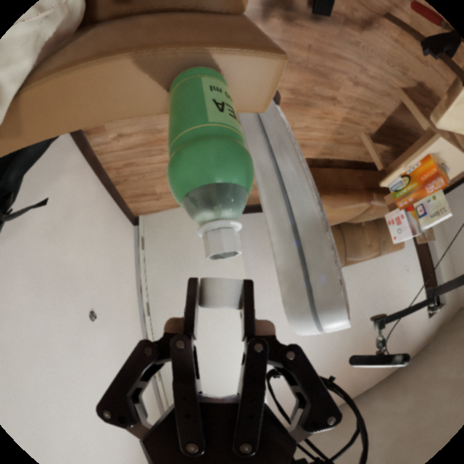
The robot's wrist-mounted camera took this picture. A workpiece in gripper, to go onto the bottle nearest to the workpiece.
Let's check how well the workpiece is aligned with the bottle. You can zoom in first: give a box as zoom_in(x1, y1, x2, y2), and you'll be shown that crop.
zoom_in(160, 220, 260, 320)
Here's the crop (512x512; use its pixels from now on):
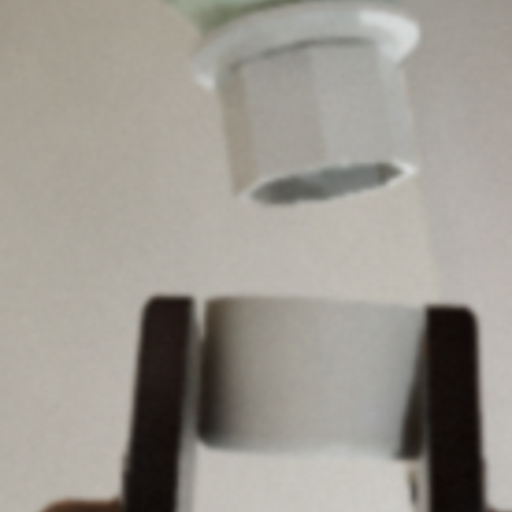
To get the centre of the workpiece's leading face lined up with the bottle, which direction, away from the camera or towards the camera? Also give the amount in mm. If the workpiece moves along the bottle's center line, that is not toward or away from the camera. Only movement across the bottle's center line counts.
Unclear from this view: somewhere between 3 mm towards and 7 mm away. I'd look again from closer, or from another side.
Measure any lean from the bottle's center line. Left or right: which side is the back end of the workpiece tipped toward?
Left
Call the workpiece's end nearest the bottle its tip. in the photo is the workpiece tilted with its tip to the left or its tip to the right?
right
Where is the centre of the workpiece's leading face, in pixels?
(319, 310)
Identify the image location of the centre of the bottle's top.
(327, 185)
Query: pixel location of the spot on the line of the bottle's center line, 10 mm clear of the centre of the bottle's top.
(339, 258)
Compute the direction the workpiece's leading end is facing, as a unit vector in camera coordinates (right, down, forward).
[0.04, -0.94, 0.33]
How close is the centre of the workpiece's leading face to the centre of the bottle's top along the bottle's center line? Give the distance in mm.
16 mm
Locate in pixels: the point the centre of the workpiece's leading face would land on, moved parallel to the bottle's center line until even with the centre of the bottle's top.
(301, 191)
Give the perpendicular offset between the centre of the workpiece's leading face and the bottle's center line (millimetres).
4
